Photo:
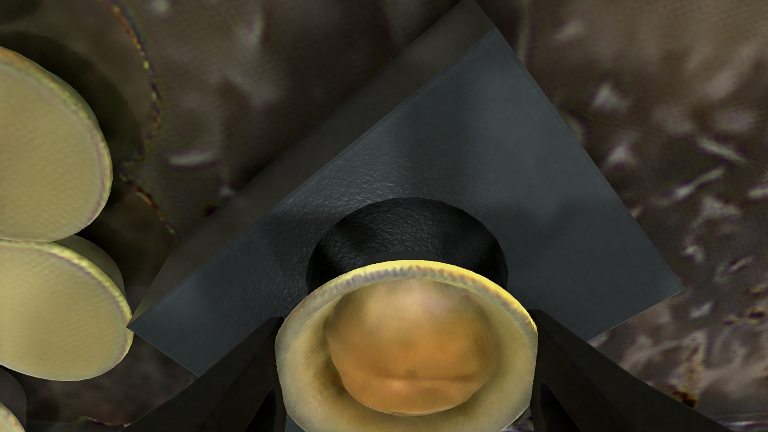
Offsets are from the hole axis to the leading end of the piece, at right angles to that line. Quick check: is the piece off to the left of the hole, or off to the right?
It's off to the left.
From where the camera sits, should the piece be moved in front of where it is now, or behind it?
in front
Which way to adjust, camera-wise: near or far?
Near.
